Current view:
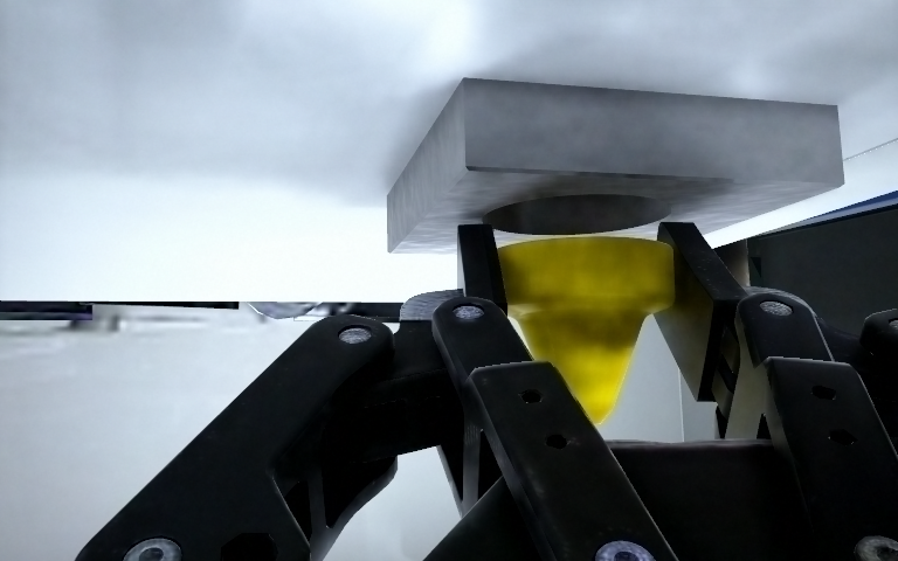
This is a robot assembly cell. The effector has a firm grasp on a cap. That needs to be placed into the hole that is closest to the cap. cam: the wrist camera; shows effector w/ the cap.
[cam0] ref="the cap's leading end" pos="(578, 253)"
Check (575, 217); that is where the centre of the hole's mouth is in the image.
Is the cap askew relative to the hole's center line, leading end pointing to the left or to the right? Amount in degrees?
Right, 1°

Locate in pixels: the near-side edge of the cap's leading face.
(577, 236)

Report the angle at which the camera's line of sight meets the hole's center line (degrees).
78°

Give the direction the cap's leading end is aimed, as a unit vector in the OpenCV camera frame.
[-0.01, -0.99, 0.13]

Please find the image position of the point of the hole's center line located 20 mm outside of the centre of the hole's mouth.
(579, 310)

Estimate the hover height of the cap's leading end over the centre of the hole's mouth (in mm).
8 mm

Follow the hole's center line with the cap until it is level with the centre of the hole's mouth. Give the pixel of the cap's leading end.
(576, 215)

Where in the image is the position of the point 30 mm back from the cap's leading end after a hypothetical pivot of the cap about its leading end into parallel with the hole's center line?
(584, 398)
